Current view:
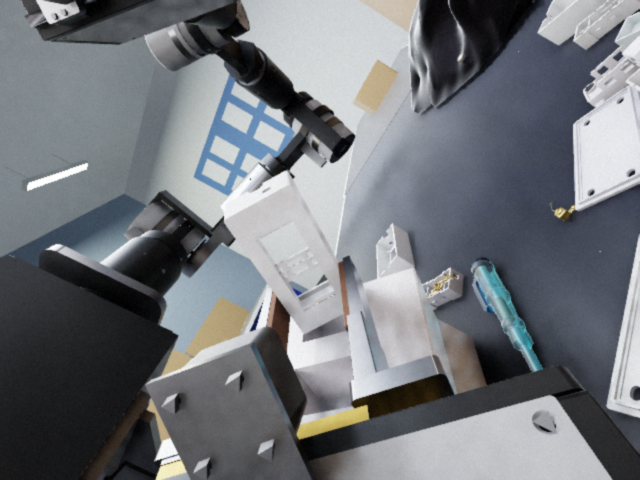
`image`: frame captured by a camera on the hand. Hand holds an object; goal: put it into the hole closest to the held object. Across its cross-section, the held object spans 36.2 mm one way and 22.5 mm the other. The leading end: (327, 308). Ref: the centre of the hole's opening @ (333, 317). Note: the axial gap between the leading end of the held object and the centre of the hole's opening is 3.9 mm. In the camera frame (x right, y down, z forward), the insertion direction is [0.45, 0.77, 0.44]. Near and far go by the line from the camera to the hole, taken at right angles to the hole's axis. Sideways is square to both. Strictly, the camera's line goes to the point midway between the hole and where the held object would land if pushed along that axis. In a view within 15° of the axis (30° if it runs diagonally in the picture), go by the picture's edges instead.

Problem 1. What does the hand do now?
Twist the object 18° clockwise, as seen from its back end. Shift the object 0.005 m toward the camera. Then guide it straight in.
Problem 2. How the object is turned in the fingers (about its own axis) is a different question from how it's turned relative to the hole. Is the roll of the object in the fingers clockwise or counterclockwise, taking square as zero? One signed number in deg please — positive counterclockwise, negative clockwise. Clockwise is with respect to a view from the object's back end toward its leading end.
11
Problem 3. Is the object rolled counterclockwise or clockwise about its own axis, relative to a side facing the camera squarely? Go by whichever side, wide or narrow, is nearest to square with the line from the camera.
Clockwise
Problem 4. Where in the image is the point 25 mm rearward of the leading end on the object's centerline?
(307, 276)
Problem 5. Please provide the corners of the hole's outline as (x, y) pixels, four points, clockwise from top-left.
(306, 310), (365, 292), (366, 325), (300, 343)
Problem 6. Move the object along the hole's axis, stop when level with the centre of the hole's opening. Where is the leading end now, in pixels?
(330, 312)
